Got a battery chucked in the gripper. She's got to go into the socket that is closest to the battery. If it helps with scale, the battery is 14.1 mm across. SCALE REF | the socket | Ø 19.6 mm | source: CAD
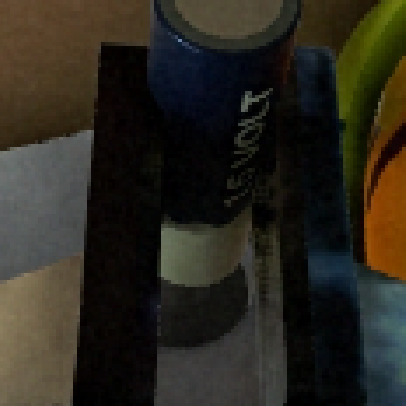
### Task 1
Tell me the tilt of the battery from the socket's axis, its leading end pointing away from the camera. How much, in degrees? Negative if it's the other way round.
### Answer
-9
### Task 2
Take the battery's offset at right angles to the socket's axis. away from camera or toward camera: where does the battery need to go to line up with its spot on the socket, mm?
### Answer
toward camera, 3.3 mm
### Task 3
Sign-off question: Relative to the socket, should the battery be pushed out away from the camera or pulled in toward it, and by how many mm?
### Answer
In toward the camera, 3.3 mm
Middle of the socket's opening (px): (181, 269)
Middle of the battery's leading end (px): (191, 239)
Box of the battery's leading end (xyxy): [138, 191, 245, 291]
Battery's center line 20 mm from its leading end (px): (203, 160)
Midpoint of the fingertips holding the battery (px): (208, 89)
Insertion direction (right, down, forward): [-0.03, 0.52, 0.85]
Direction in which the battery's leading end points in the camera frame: [-0.05, 0.65, 0.76]
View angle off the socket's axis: 15°
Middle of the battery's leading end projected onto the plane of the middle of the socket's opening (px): (191, 245)
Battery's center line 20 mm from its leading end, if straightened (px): (200, 186)
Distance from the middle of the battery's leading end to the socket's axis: 3.4 mm
